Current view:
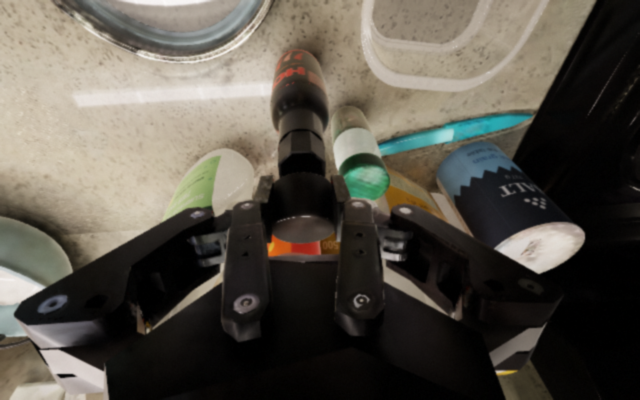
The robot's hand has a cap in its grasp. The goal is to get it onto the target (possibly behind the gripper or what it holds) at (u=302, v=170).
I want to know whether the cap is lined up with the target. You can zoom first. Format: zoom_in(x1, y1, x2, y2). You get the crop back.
zoom_in(230, 120, 360, 250)
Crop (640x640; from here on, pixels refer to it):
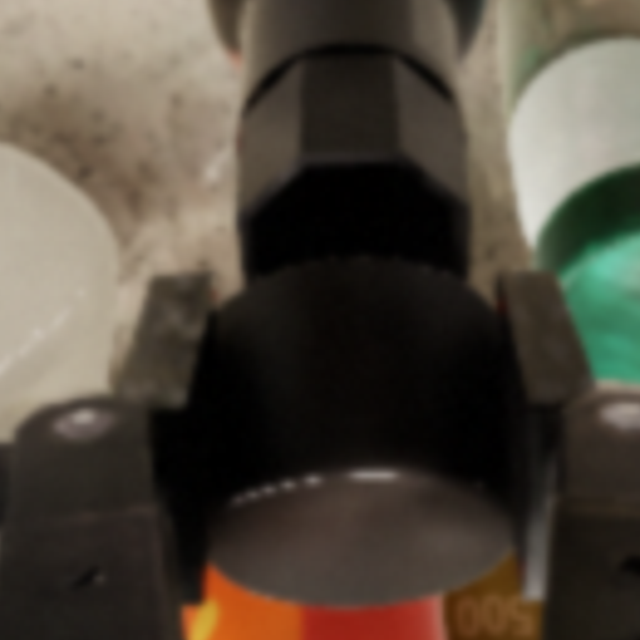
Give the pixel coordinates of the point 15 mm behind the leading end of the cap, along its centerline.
[356, 461]
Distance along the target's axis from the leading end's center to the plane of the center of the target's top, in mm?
11.1 mm
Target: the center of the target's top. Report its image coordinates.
[355, 250]
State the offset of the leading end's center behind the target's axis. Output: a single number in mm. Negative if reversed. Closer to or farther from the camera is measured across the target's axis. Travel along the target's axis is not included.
5.4
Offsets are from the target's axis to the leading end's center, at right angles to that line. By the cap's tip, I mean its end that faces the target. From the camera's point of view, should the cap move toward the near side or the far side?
Toward the near side.
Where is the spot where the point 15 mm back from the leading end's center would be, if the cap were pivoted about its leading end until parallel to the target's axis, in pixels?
[356, 439]
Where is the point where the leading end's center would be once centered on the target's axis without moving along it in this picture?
[357, 310]
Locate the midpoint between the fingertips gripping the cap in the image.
[356, 349]
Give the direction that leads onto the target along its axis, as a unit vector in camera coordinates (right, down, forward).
[-0.06, -0.68, 0.73]
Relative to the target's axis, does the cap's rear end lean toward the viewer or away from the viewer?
away
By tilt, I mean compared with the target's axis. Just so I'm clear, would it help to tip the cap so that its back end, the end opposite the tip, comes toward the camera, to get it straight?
Yes
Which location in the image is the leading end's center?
[354, 347]
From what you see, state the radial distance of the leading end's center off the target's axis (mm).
5.5
